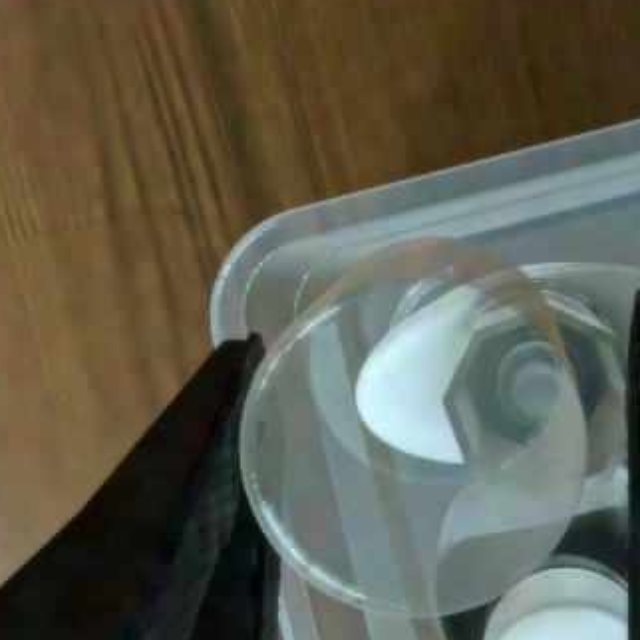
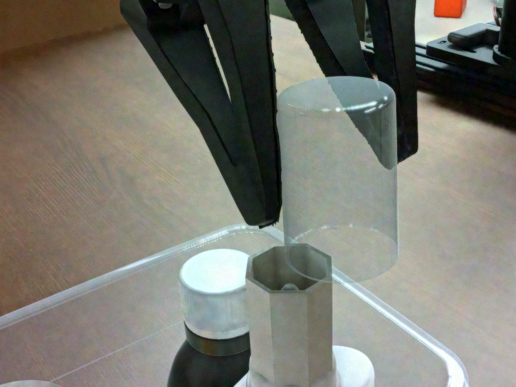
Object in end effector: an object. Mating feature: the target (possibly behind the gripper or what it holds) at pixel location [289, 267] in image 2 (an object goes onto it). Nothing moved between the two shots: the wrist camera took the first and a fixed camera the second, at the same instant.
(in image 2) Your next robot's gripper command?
Tilt the object's back end 2.2° to the right and 3.4° toward the viewer, pivoting on its leading end. Move the object 14.8 mm to the left. Then push it straight on.
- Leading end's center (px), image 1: (435, 363)
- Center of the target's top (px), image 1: (543, 405)
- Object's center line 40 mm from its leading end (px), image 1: (415, 437)
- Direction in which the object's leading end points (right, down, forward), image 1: [0.06, -0.16, 0.99]
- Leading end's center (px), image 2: (341, 252)
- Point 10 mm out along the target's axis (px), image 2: (287, 237)
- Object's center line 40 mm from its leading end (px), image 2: (336, 117)
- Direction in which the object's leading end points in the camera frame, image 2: [0.09, 0.90, 0.44]
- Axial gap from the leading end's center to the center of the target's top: 4.6 mm
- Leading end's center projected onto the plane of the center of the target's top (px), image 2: (341, 265)
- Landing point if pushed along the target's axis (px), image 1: (437, 359)
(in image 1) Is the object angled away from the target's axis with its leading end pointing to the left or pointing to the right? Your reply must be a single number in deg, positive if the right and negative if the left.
-0.6
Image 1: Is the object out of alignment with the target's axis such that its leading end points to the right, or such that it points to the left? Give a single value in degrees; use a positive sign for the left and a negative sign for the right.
0.6
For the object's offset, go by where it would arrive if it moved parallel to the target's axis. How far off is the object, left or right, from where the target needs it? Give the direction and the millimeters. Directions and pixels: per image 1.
13.6 mm left
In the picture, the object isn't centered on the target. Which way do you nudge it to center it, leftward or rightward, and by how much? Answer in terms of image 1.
Rightward, 13.6 mm
